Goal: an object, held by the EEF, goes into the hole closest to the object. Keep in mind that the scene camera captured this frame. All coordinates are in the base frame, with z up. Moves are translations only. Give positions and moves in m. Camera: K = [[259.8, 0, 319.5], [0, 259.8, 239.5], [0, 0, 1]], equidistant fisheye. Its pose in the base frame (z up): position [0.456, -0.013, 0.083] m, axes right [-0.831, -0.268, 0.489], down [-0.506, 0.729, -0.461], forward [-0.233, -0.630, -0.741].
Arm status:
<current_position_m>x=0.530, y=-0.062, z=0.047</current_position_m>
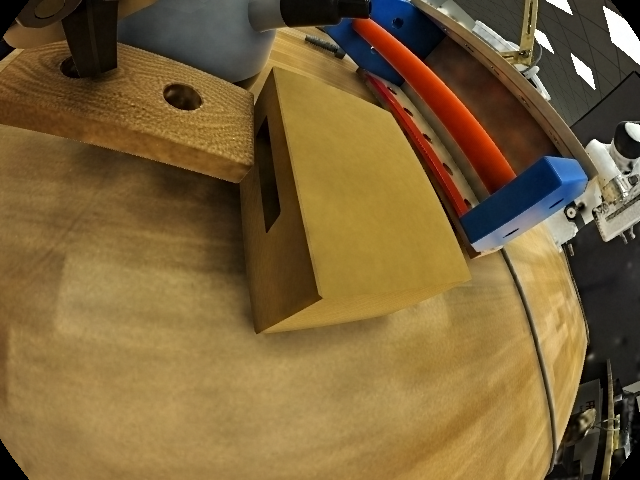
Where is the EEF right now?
x=0.530, y=-0.062, z=0.047

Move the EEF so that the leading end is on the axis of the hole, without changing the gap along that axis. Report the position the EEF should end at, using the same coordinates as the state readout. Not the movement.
x=0.520, y=-0.046, z=0.050
